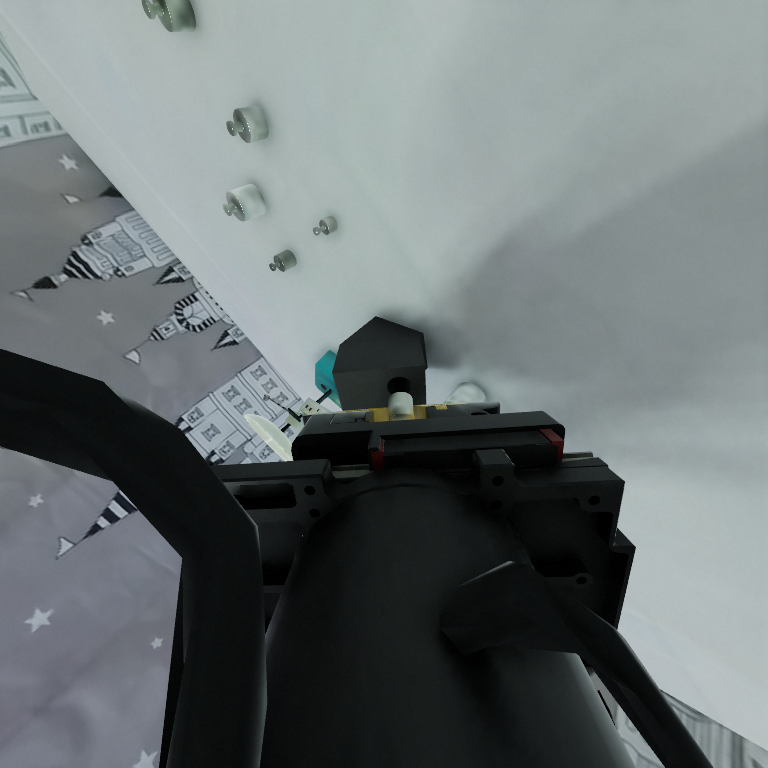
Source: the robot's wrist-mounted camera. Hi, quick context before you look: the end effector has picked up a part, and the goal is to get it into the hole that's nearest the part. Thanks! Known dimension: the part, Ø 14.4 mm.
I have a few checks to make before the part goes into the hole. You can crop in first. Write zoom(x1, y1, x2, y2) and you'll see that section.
zoom(360, 360, 460, 460)
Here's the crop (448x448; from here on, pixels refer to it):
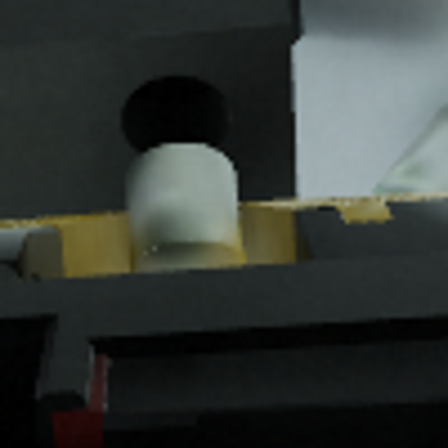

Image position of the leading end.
(179, 173)

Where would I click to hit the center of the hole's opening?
(175, 120)

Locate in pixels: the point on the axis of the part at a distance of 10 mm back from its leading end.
(184, 237)

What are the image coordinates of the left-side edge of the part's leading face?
(124, 177)

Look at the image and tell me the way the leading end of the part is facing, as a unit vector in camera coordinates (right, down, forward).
[-0.03, -0.78, 0.63]

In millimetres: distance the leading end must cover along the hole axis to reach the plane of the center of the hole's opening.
9 mm

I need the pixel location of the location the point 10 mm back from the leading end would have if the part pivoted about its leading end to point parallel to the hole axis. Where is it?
(182, 225)

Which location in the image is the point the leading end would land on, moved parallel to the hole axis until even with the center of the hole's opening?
(176, 129)

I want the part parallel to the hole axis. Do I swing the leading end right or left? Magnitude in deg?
1° right

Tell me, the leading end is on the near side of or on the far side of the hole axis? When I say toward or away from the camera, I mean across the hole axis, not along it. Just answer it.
far side

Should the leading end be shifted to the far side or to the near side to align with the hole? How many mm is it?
2 mm to the near side

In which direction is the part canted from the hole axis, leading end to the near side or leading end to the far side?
near side

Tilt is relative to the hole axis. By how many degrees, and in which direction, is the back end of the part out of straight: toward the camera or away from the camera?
14°, away from the camera

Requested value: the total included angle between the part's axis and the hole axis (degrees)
14
